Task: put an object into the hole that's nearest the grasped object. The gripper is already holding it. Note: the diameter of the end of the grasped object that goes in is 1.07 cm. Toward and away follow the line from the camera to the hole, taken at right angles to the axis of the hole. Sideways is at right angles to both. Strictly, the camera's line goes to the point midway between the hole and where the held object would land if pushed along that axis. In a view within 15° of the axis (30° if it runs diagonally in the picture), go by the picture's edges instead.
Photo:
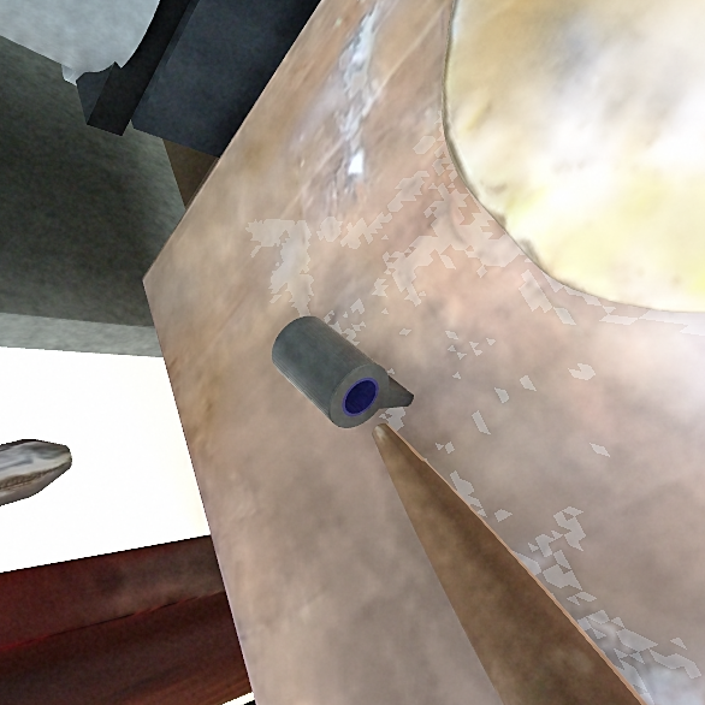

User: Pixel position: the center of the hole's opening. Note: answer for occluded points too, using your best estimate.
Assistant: (360, 397)
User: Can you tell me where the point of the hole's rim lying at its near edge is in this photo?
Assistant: (351, 389)
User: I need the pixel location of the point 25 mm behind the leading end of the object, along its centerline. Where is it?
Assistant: (418, 485)
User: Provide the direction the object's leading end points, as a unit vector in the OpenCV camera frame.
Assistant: [-0.45, -0.55, 0.70]
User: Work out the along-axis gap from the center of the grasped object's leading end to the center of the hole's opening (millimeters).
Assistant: 12
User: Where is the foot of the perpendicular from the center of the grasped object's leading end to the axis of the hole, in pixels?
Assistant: (383, 417)
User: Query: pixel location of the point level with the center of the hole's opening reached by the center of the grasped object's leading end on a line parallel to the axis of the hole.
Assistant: (356, 408)
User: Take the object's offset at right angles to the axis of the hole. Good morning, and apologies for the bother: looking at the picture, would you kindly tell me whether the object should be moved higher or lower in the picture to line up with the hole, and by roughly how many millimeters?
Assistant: Higher, by 4 mm
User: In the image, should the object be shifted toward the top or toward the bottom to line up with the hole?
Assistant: Toward the top
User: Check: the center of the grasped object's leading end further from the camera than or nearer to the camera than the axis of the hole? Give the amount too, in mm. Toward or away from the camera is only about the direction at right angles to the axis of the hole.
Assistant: 2 mm further
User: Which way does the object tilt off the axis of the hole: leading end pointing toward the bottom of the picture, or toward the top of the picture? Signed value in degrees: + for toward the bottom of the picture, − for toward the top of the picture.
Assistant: -11
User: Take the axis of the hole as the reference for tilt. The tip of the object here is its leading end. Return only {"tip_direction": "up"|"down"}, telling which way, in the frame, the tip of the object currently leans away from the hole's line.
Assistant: {"tip_direction": "up"}
